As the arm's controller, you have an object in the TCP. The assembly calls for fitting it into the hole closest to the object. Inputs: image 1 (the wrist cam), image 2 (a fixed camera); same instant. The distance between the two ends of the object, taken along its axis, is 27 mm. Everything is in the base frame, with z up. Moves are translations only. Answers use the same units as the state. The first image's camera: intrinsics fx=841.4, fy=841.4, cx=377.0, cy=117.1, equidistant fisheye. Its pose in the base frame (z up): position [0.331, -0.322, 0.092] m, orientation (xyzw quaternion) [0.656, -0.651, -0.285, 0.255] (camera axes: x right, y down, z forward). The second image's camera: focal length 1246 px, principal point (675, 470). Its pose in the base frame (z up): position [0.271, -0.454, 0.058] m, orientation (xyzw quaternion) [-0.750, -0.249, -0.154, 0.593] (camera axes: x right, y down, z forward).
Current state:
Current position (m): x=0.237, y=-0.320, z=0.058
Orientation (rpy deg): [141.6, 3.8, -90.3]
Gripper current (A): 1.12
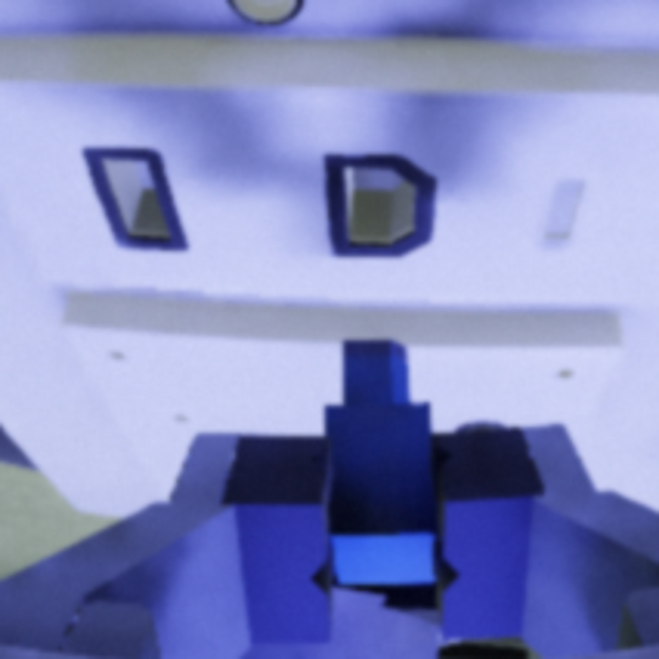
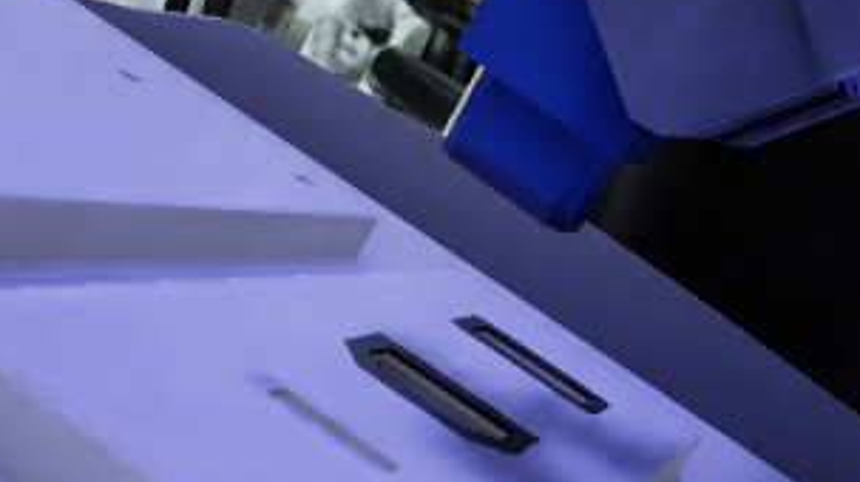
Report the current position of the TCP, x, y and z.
x=0.237, y=-0.320, z=0.058
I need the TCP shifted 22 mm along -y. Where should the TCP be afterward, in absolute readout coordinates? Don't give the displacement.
x=0.237, y=-0.342, z=0.058
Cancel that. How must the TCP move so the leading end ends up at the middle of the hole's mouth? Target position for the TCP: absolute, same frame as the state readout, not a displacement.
x=0.242, y=-0.320, z=0.034
